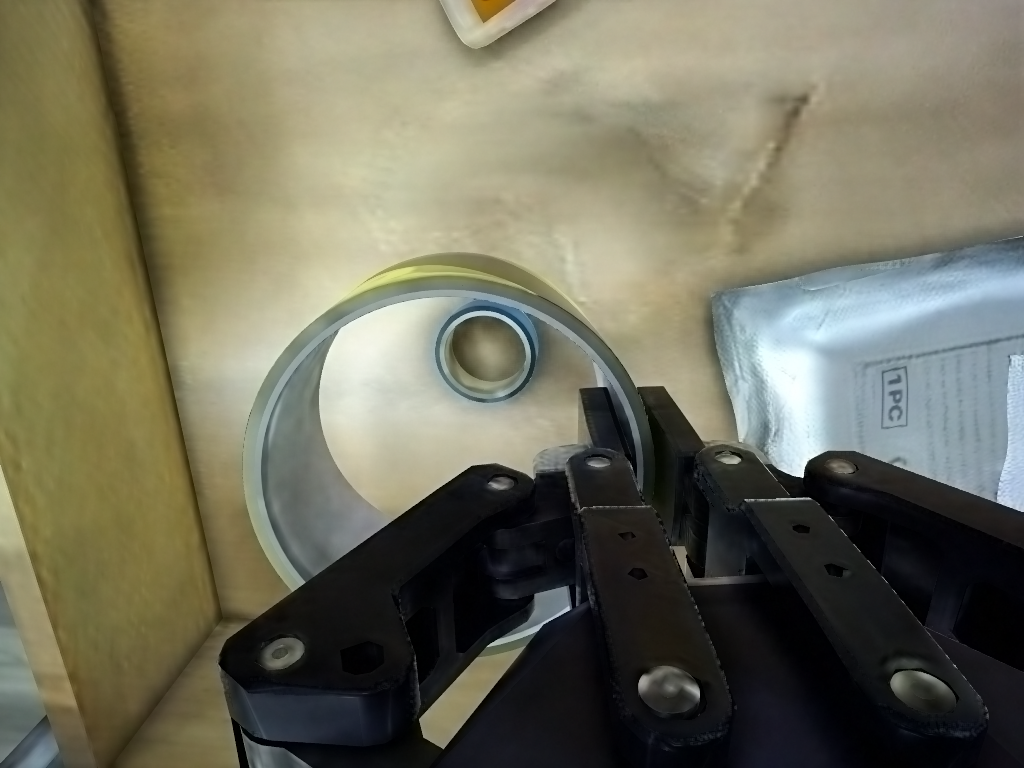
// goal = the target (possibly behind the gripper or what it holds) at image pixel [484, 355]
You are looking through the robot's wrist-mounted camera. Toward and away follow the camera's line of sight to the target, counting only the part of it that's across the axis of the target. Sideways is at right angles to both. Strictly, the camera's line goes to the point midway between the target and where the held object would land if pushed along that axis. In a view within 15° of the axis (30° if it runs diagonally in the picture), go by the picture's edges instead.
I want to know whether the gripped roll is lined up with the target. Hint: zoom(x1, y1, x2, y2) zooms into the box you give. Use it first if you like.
zoom(280, 160, 700, 580)
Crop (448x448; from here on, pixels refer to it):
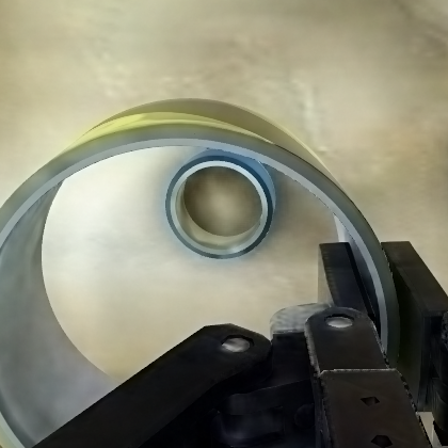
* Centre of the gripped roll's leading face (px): [192, 264]
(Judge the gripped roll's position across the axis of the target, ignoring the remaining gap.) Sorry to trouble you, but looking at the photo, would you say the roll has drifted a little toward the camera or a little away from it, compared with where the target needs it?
away
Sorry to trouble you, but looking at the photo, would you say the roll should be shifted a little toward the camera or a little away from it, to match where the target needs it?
toward
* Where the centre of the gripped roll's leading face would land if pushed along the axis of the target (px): [217, 213]
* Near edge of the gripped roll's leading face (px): [264, 115]
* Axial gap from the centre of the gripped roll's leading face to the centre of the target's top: 43.0 mm
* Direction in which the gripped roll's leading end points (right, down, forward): [-0.04, -0.26, 0.96]
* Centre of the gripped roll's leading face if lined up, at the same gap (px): [193, 258]
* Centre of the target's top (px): [218, 208]
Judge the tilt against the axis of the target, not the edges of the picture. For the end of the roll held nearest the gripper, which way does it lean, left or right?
right
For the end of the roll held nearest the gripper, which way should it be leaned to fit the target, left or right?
left
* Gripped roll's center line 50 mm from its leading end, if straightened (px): [144, 358]
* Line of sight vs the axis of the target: 20°
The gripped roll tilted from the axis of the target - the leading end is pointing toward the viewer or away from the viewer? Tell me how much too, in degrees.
Away, 8°
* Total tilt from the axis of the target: 10°
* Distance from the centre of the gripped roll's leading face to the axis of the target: 1.7 mm
